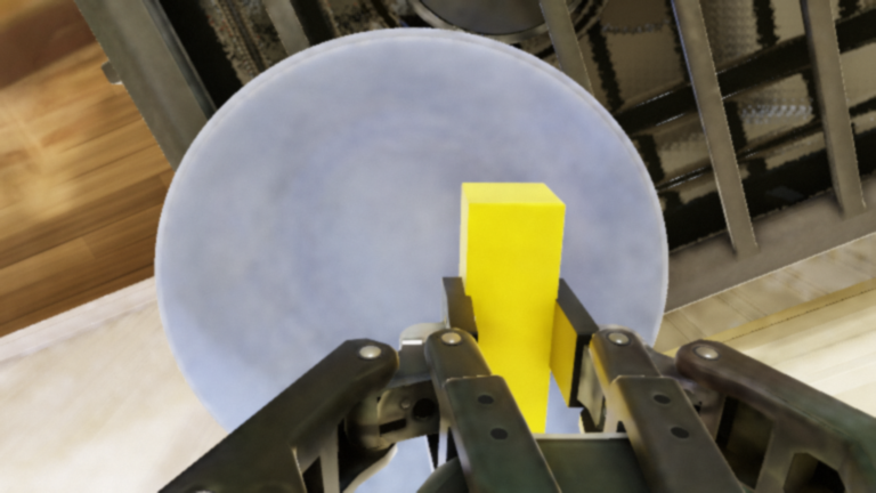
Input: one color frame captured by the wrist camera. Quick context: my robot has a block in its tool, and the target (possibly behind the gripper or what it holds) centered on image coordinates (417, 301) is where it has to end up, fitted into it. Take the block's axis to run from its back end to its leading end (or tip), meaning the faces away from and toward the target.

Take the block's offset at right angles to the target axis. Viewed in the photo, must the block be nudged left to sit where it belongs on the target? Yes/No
Yes
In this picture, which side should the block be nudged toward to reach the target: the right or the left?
It should be nudged toward the left.
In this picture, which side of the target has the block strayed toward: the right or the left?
It has strayed toward the right.
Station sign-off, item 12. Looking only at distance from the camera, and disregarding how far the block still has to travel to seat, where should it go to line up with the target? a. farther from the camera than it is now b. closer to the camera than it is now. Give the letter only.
b
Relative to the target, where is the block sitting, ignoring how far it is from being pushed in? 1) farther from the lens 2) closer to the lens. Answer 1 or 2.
1
